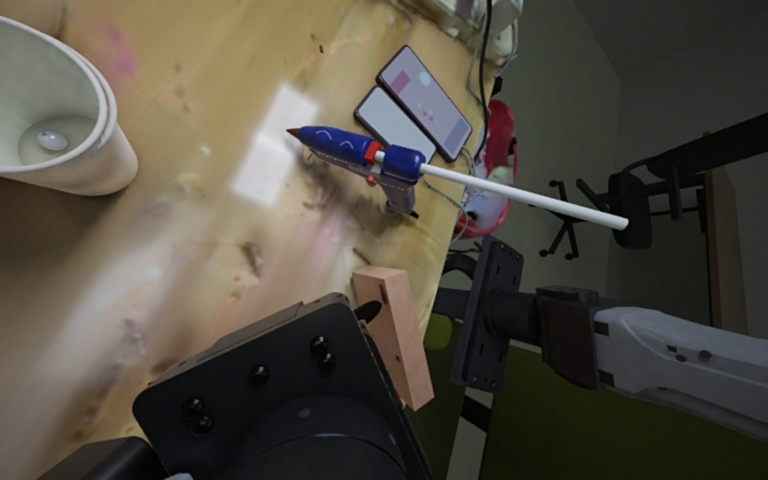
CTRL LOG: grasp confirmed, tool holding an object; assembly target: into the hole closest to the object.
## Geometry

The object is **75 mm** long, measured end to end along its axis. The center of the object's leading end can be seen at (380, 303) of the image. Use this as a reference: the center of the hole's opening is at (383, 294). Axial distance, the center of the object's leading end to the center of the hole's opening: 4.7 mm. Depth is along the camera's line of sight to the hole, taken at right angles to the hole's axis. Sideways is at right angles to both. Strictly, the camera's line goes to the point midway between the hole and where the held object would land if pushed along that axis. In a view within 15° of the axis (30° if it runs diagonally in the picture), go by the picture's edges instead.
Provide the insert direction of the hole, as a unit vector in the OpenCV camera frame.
[0.83, -0.24, 0.50]
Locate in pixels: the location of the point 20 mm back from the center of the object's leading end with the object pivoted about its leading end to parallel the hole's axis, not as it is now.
(359, 312)
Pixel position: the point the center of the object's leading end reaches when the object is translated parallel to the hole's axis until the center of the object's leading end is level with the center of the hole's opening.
(385, 301)
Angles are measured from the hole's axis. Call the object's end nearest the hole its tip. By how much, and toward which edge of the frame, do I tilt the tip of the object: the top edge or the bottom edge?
9° toward the bottom edge
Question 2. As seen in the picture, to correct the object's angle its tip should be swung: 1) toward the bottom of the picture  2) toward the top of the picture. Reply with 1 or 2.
1
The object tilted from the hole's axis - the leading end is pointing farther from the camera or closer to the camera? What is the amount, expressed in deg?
Farther, 1°
